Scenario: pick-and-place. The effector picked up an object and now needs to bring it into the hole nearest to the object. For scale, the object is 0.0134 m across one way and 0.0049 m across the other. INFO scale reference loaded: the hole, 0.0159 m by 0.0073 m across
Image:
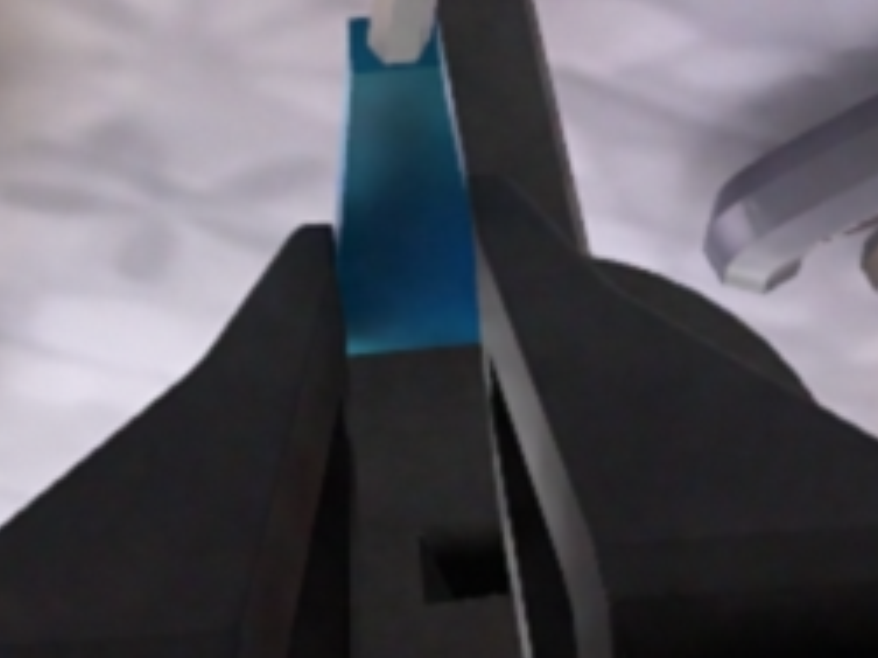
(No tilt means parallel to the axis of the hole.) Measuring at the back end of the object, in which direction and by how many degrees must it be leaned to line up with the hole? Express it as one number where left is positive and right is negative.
+11°
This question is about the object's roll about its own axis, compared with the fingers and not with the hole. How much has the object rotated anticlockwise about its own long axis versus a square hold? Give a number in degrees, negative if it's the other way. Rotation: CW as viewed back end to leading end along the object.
-1
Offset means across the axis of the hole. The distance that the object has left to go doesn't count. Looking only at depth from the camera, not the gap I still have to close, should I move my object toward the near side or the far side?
Toward the near side.
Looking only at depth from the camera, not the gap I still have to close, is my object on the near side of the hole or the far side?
It's on the far side.
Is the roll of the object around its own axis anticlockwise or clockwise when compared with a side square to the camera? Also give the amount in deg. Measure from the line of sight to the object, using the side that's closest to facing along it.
anticlockwise, 1°
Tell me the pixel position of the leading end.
(410, 327)
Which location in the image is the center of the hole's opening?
(507, 553)
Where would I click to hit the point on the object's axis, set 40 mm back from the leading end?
(400, 39)
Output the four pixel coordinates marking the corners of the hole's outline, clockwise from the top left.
(417, 527), (590, 503), (600, 581), (423, 605)
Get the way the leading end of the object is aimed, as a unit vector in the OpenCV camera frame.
[0.08, 0.66, 0.74]
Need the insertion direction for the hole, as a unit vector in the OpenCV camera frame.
[0.28, 0.64, 0.72]
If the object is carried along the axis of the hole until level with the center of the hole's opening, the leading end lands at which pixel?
(475, 470)
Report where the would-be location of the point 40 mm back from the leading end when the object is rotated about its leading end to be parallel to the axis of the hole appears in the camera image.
(287, 53)
